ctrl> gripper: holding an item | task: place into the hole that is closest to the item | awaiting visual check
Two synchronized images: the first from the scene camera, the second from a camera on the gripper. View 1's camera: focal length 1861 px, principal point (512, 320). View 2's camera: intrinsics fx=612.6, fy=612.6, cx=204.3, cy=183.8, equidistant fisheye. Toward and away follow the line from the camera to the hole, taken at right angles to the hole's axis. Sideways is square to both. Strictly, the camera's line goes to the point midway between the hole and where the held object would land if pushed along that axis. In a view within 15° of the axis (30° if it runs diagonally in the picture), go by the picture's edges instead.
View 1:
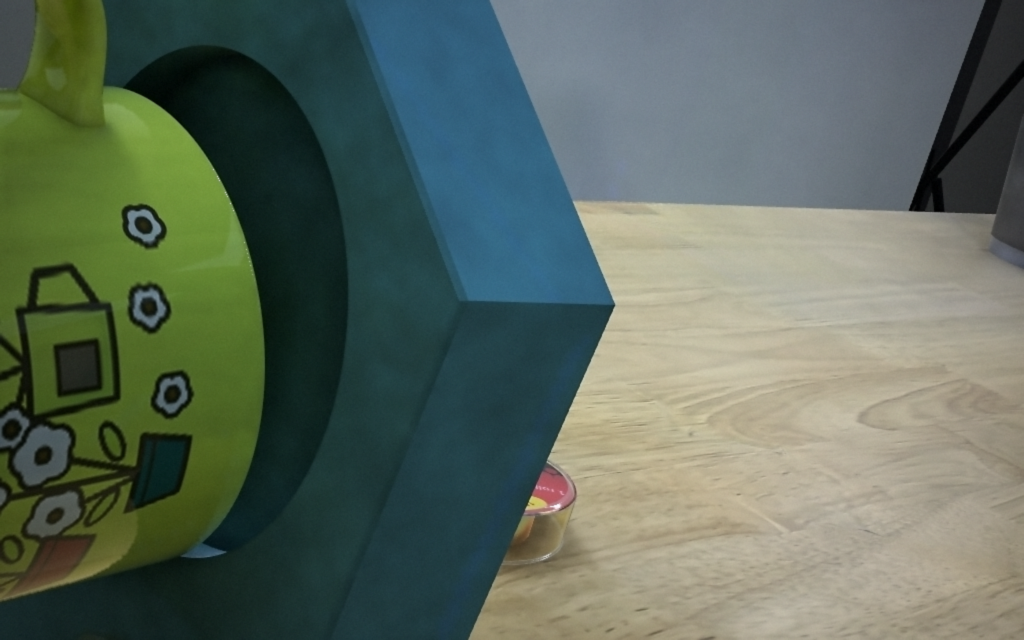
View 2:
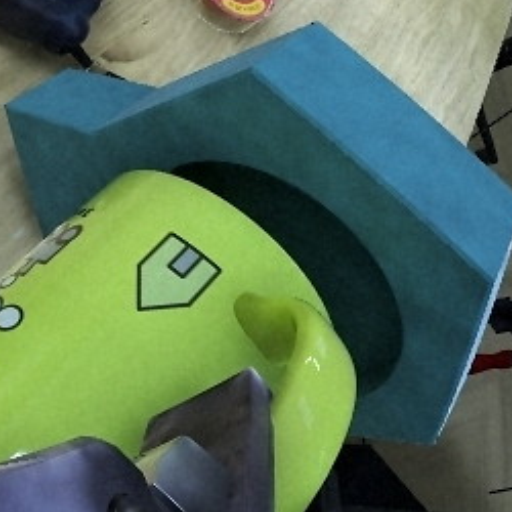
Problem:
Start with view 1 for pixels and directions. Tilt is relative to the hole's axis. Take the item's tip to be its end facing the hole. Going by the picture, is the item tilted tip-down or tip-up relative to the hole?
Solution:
tip-up
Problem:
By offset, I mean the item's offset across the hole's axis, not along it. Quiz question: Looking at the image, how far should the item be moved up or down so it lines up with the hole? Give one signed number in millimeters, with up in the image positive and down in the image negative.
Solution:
+4.4 mm
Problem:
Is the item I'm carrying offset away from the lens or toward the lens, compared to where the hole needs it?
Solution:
It's offset away from the lens.
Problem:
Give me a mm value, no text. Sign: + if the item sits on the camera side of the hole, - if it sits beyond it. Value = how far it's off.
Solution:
-11.8
